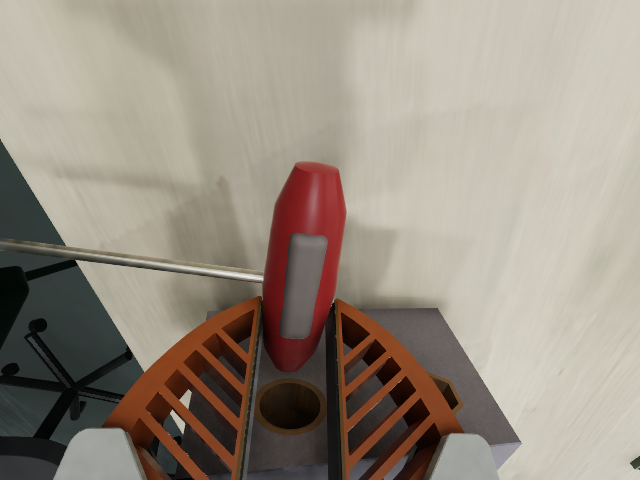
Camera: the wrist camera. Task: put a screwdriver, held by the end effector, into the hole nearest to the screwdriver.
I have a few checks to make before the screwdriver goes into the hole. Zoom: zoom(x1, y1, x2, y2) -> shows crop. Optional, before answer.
zoom(80, 120, 440, 480)
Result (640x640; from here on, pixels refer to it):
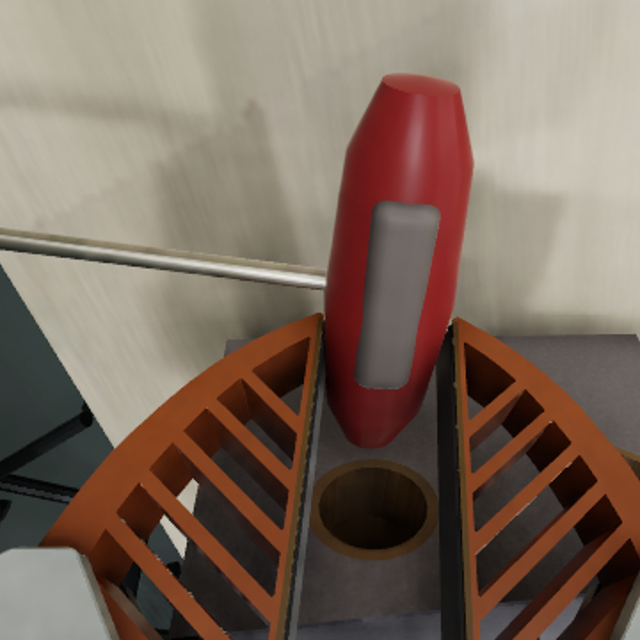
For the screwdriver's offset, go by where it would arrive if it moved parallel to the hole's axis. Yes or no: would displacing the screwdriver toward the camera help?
Yes
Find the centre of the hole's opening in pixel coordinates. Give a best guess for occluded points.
[373, 506]
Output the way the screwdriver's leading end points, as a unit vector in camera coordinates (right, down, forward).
[-0.15, 0.83, 0.53]
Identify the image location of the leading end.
[369, 433]
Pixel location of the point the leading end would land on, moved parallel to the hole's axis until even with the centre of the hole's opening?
[365, 465]
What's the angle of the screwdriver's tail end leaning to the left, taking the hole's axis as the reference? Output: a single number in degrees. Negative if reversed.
-1.1
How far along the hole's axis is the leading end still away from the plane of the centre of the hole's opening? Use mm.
11.9 mm
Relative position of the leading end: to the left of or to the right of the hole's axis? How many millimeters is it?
Left, 3.1 mm
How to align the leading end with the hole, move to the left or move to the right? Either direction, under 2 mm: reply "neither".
Right
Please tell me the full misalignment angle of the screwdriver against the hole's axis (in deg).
1.2°
